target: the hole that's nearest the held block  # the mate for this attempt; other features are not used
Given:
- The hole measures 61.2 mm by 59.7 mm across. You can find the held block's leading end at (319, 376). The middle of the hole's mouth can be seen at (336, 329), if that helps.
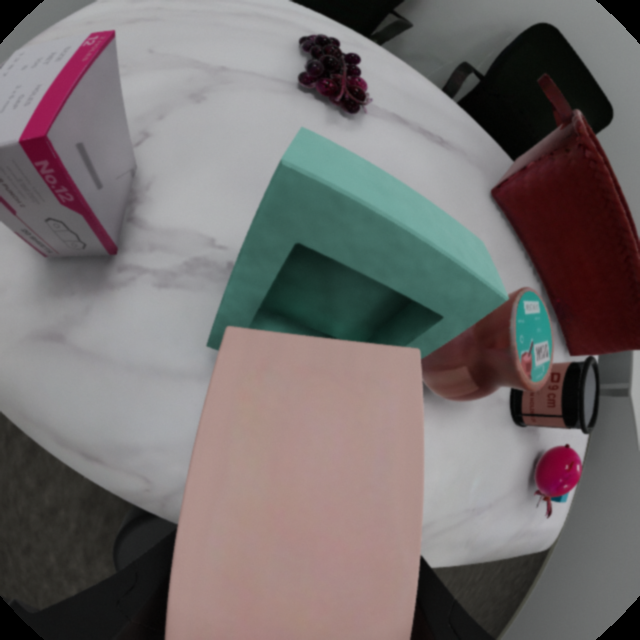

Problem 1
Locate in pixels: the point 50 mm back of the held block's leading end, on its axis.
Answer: (303, 511)
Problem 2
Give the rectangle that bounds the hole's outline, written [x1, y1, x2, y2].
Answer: [241, 242, 446, 378]
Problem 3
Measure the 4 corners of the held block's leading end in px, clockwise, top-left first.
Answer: (226, 324), (422, 346), (378, 407), (253, 392)
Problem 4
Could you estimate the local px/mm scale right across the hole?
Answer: 2.6
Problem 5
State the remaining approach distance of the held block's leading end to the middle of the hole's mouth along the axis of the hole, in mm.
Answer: 17.3 mm
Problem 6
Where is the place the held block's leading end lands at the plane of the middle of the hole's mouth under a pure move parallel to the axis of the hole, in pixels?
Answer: (323, 339)
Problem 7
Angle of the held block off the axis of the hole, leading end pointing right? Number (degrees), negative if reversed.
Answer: 0
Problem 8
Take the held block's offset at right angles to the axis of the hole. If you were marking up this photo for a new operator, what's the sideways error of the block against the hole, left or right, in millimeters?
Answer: Left, 4.7 mm
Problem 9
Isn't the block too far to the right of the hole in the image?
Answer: No
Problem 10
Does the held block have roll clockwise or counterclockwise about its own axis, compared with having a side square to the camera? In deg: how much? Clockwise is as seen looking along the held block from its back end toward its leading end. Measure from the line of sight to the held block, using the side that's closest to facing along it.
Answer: 0°
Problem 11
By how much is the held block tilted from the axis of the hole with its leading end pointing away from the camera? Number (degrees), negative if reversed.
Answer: -3
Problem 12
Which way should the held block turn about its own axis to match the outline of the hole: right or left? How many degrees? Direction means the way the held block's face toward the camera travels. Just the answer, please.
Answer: right, 24°
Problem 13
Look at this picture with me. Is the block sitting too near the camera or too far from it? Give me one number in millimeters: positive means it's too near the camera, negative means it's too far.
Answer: -7.7 mm
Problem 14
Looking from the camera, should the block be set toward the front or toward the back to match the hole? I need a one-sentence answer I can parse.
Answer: It should be set toward the front.
